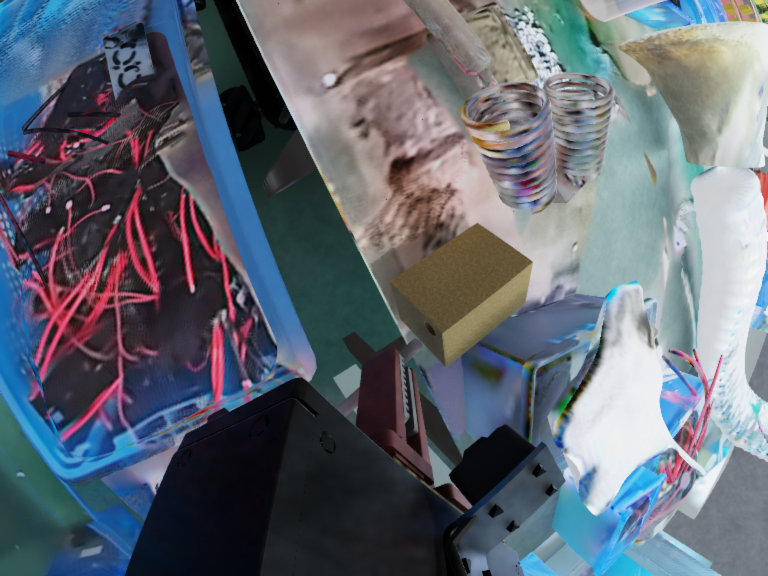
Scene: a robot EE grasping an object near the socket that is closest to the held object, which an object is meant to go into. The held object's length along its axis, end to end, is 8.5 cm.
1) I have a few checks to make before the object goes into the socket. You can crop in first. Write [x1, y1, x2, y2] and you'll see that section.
[370, 300, 470, 400]
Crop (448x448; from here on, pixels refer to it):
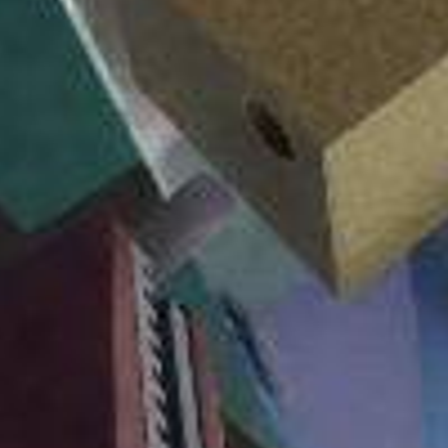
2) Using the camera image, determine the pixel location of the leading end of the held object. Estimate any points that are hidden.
[225, 184]
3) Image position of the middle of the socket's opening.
[270, 130]
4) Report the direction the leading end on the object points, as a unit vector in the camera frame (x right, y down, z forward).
[0.74, -0.66, 0.14]
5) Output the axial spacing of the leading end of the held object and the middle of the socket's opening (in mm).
6 mm
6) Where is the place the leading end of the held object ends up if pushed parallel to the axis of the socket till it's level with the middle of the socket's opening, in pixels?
[266, 154]
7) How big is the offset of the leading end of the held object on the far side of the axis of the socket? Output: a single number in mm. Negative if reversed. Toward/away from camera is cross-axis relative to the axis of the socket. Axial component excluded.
7
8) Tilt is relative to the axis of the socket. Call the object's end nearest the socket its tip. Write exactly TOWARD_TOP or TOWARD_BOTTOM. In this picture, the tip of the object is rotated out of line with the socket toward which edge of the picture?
TOWARD_TOP
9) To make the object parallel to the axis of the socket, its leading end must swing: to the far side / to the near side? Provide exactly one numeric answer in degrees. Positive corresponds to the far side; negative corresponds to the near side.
7
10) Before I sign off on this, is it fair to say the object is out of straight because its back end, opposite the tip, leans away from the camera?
Yes
